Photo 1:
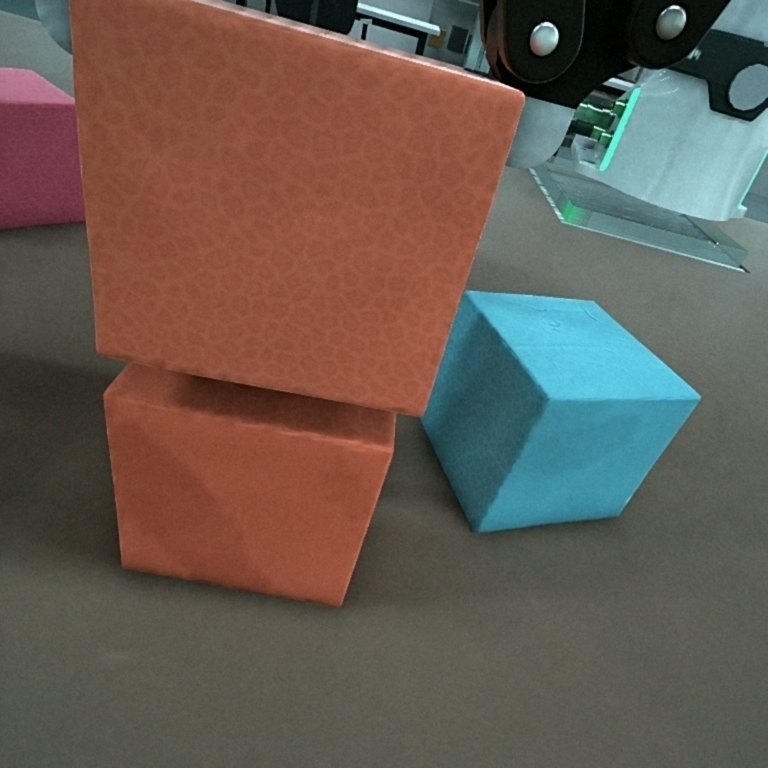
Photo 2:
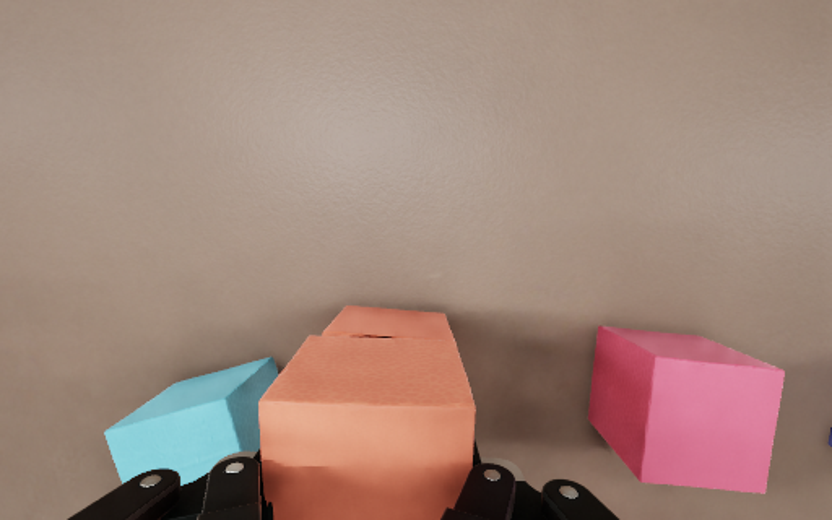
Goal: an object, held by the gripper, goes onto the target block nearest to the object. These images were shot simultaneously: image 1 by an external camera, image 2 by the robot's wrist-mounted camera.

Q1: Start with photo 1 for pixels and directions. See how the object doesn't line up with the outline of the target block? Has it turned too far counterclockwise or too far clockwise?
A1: counterclockwise
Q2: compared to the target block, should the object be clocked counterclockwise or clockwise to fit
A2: clockwise
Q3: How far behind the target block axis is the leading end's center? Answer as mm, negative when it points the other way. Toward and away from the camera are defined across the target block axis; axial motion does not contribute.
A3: -4.9
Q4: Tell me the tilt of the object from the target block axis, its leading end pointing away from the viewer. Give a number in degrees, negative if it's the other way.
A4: -3
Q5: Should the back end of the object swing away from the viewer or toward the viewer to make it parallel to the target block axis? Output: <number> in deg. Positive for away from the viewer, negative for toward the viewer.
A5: -3
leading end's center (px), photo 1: (284, 320)
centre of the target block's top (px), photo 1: (285, 342)
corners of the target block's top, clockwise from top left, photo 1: (207, 262), (405, 311), (395, 455), (102, 390)
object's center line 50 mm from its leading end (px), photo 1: (320, 82)
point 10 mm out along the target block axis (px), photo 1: (290, 308)
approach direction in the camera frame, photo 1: [-0.23, 0.78, 0.58]
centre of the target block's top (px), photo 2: (382, 404)
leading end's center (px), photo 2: (382, 402)
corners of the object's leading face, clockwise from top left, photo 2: (308, 334), (456, 337), (451, 467), (311, 465)
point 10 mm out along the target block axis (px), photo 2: (380, 414)
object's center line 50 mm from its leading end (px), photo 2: (368, 482)
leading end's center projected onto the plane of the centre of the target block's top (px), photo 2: (383, 393)
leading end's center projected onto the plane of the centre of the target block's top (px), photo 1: (280, 353)
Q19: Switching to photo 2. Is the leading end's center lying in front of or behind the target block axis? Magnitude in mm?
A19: in front, 5.0 mm
